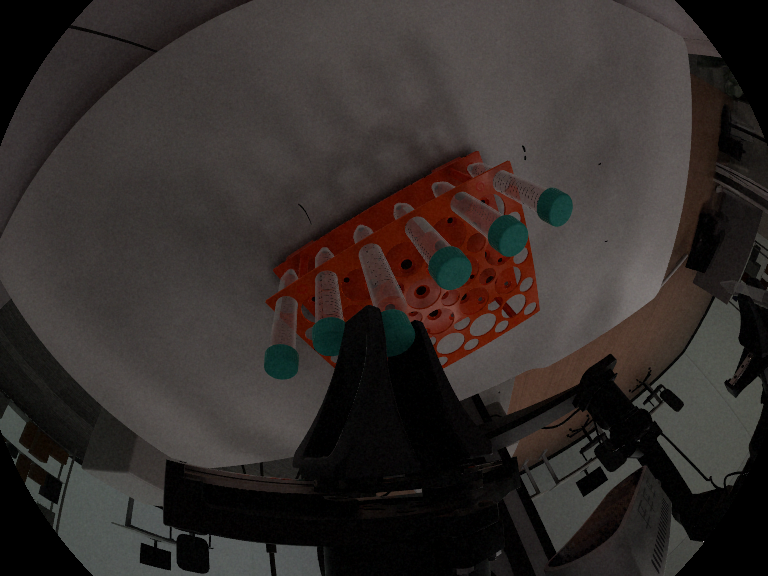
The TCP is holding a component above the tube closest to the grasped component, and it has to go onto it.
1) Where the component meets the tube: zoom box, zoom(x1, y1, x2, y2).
zoom(340, 260, 440, 360)
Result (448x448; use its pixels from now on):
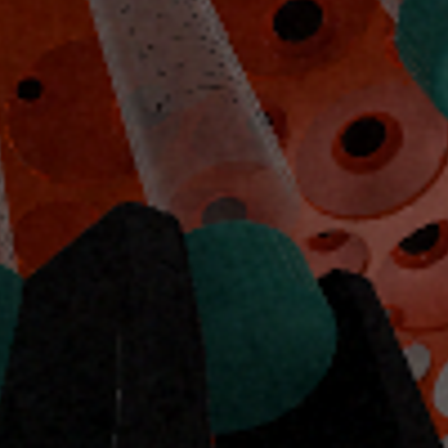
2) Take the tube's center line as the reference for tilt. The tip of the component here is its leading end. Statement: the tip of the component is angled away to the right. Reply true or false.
false
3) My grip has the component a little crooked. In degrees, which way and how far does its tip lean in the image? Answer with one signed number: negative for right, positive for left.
5.3°
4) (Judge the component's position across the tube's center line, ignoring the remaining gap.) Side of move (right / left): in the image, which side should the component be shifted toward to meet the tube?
Right
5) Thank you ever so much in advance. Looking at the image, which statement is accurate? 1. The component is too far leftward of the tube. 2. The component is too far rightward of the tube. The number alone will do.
1
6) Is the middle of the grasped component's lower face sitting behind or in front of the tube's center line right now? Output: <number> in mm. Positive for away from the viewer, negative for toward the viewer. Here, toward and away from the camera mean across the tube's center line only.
+0.8
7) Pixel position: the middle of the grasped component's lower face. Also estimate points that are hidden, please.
(215, 300)
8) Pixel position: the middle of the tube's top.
(229, 215)
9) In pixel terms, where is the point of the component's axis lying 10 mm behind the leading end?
(245, 361)
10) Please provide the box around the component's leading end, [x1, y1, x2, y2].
[119, 219, 307, 374]
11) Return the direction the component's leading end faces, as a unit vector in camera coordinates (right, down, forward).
[-0.30, -0.52, 0.80]
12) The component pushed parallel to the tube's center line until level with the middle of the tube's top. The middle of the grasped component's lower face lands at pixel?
(192, 234)
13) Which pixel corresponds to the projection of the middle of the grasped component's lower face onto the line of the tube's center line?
(254, 280)
